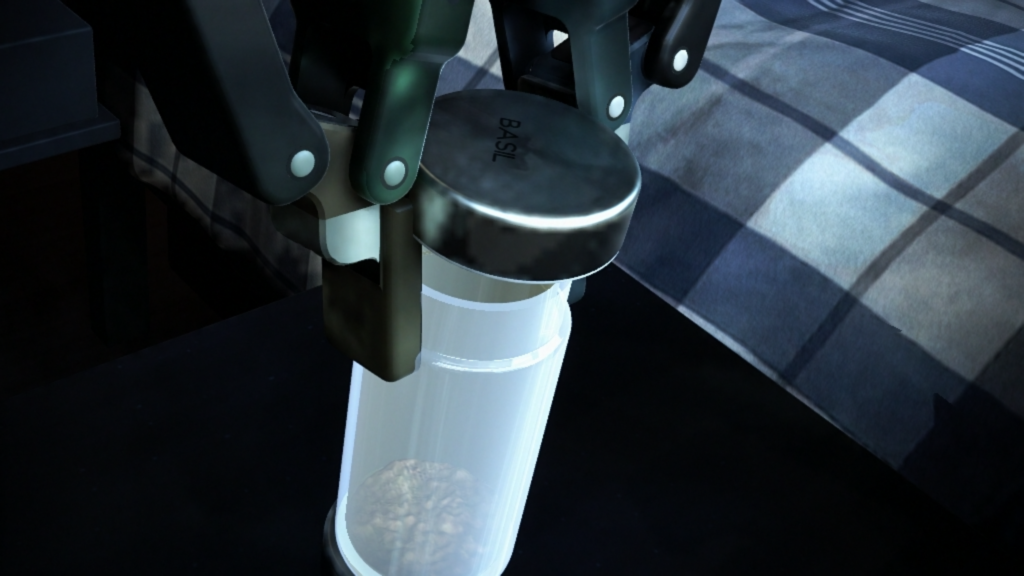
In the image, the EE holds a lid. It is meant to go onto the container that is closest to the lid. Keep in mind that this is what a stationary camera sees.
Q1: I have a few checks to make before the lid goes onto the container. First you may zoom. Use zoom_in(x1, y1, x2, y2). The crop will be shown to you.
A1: zoom_in(280, 90, 680, 490)
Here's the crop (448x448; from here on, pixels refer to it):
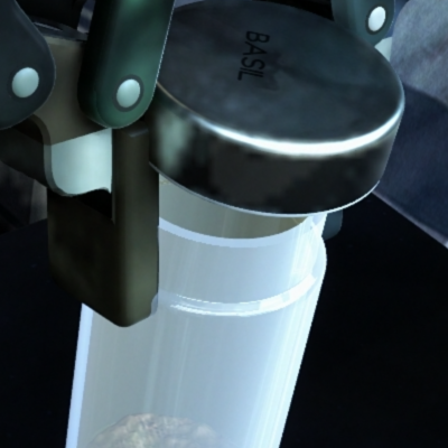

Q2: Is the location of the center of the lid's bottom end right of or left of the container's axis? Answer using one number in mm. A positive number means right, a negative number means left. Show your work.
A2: Leading end at (257, 134), container at (221, 176)
Gap along the axis ≈ 10.9 mm
Pushed straight on, it lands at (246, 187)
Its miss has a component of 26.5 px right
Scale that way ≈ 5.8 px/mm
Offset = 26.5 / 5.8 = 4.6 mm
=> +4.6

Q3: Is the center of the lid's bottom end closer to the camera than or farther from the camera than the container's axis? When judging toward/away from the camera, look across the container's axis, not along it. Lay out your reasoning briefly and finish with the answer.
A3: Leading end at (257, 134), container at (221, 176)
Gap along the axis ≈ 10.9 mm
Pushed straight on, it lands at (246, 187)
Its miss has a component of 6.1 px closer to the camera
Scale that way ≈ 3.32 px/mm
Offset = 6.1 / 3.32 = 1.8 mm
=> closer

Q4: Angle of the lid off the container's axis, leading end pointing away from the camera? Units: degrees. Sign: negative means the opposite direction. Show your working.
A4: Leading end at (257, 134)
10 mm back along its center line: (269, 84)
If it were straight, that would be at (266, 83)
The difference has a component of 0.7 px closer to the camera
At about 3.13 px/mm, that's 0.7 / 3.13 = 0.2 mm
Its upper end leans asin(0.2 / 10) = 1° that way, so its leading end points farther from the camera
=> +1
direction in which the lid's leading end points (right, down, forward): [-0.20, 0.77, 0.61]
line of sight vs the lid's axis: 56°
